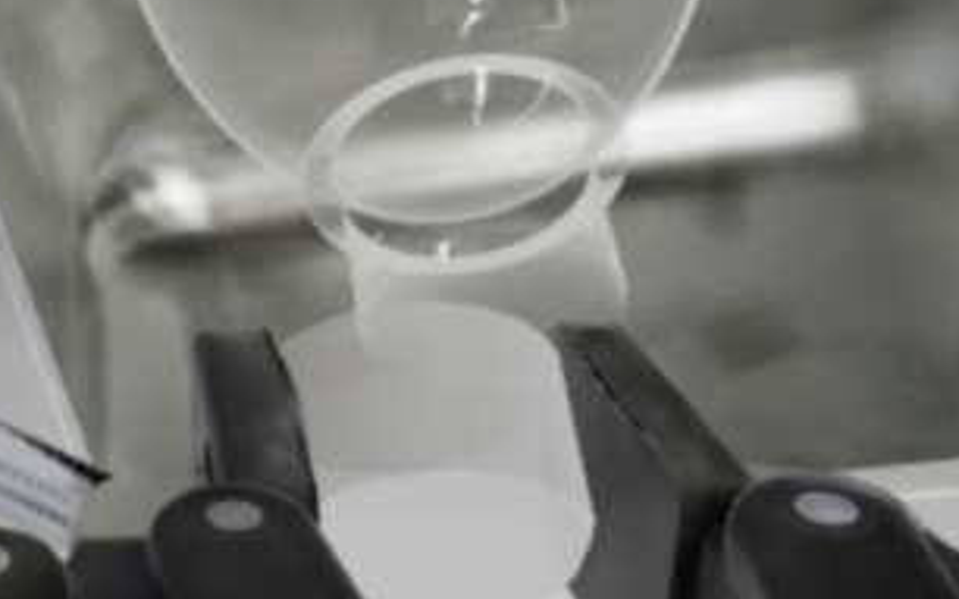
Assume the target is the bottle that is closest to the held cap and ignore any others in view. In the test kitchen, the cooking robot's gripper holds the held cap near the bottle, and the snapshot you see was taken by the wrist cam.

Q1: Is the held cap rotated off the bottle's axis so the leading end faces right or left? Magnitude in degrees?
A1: 0°
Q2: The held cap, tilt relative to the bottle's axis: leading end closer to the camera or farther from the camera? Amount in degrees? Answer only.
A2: 1° closer
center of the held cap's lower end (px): (401, 393)
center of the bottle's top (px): (464, 180)
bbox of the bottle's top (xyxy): [304, 69, 629, 277]
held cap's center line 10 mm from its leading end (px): (415, 484)
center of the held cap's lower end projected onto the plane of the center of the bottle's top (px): (369, 179)
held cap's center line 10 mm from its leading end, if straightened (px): (415, 483)
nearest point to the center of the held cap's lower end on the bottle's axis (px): (507, 395)
